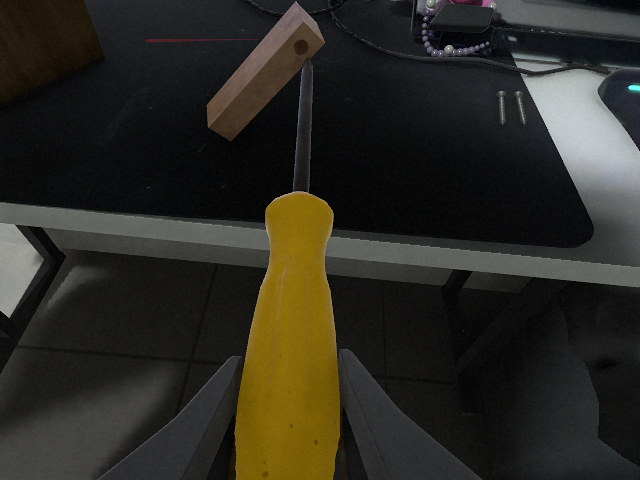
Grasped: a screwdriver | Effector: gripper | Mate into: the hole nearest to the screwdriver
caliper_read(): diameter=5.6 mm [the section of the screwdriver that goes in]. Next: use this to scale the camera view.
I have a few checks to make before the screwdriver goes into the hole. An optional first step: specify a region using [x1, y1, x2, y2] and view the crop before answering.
[260, 0, 360, 100]
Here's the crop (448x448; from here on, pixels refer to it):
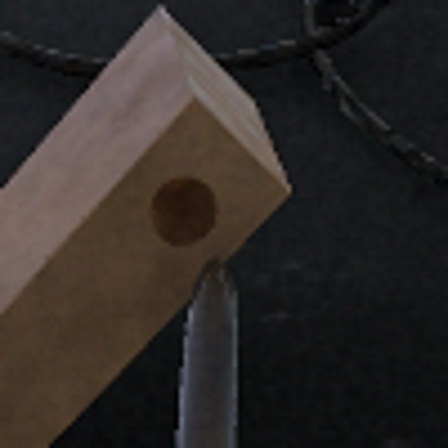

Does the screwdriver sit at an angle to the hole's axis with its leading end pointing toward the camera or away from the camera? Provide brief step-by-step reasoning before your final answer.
Leading end at (215, 259)
30 mm back along its center line: (207, 398)
If it were straight, that would be at (265, 397)
The difference has a component of 17.3 px toward the camera
At about 8.04 px/mm, that's 17.3 / 8.04 = 2.2 mm
Its tail end leans asin(2.2 / 30) = 4° that way, so its leading end points away from the camera
Final answer: Away

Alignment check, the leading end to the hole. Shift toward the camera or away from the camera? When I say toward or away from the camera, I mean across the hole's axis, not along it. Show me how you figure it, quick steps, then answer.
Leading end at (215, 259), hole at (183, 211)
Gap along the axis ≈ 5.4 mm
Pushed straight in, it lands at (207, 237)
Its miss has a component of 32.9 px away from the camera
Scale that way ≈ 7.96 px/mm
Offset = 32.9 / 7.96 = 4.1 mm
Final answer: Toward

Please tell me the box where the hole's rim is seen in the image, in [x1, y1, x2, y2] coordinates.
[149, 176, 217, 245]

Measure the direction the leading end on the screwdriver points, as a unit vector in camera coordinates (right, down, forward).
[0.01, -0.79, 0.61]

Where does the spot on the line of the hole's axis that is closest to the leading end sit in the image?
(191, 234)
